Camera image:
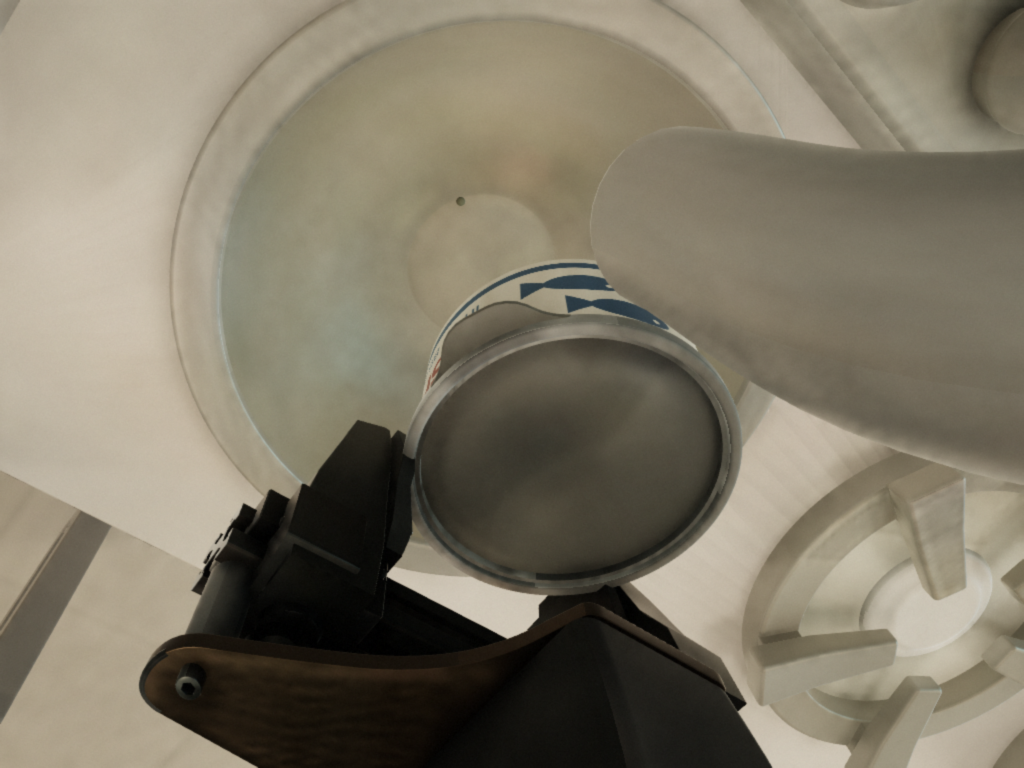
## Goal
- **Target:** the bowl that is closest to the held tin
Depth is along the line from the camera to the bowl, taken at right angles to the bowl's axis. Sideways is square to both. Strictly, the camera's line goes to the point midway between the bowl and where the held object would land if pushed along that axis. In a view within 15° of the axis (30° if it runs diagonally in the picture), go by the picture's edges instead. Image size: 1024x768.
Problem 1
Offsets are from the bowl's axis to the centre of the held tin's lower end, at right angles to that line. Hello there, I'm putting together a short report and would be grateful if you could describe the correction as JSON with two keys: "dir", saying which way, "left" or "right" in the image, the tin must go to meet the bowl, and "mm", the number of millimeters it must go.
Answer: {"dir": "left", "mm": 5.2}
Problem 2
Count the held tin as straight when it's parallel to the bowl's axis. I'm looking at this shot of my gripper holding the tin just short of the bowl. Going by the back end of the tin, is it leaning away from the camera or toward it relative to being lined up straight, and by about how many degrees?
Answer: Away from the camera, 2°
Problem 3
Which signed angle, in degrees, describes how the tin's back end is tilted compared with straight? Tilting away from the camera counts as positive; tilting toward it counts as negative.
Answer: +2°
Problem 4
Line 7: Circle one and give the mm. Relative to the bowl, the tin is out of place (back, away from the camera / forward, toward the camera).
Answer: Back, away from the camera, 6.8 mm
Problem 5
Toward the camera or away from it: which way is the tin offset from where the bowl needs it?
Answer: Away
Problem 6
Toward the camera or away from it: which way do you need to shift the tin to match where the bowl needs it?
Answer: Toward
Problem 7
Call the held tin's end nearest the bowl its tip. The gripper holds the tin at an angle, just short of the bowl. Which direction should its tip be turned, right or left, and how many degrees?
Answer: Left, 10 degrees
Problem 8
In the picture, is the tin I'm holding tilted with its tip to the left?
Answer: No
